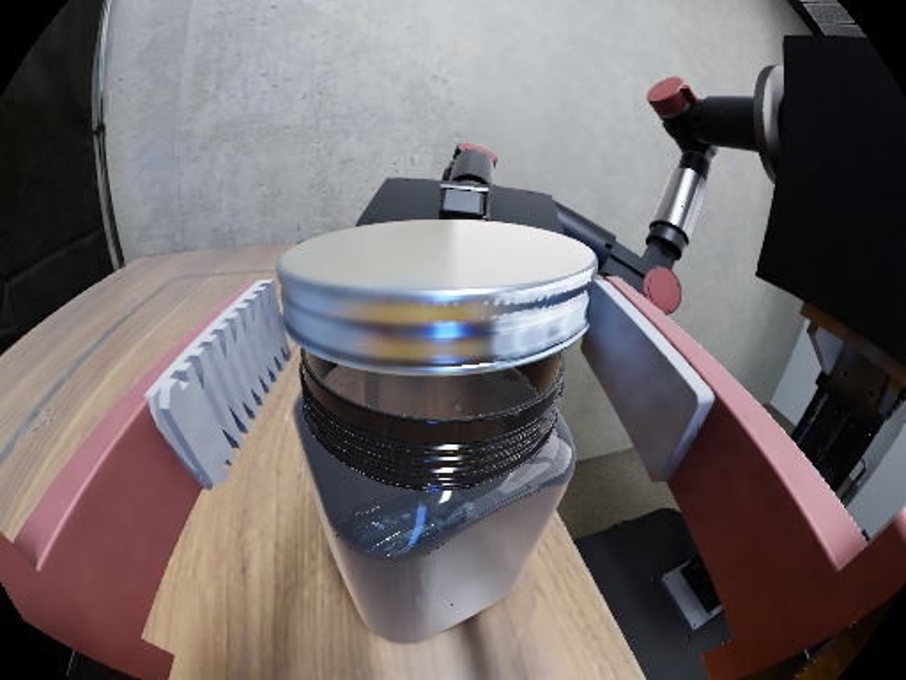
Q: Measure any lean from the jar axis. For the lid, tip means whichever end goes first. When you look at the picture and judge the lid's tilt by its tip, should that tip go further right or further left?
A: The tip should go further left.
